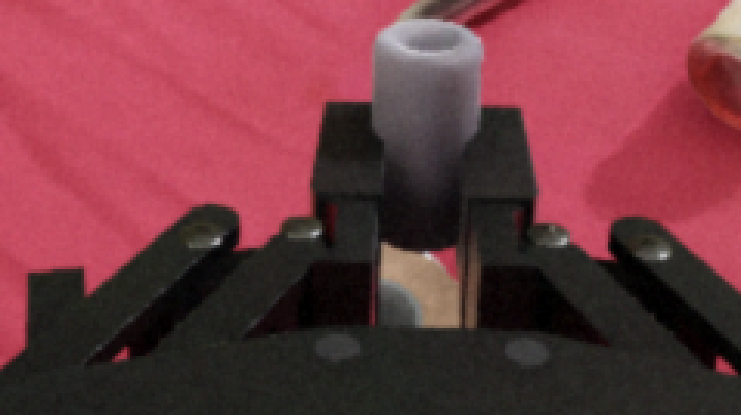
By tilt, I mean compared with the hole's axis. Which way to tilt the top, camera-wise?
Toward the camera.
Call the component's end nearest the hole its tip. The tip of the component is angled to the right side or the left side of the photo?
It is angled to the left side.
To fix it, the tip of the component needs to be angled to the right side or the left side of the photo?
It needs to be angled to the right side.
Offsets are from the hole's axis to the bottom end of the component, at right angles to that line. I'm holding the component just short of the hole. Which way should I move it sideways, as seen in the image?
Left.
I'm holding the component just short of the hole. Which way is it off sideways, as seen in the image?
Right.
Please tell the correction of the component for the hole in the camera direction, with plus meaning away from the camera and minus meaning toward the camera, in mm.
+2 mm
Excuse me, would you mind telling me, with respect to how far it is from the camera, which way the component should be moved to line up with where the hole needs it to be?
Farther from the camera
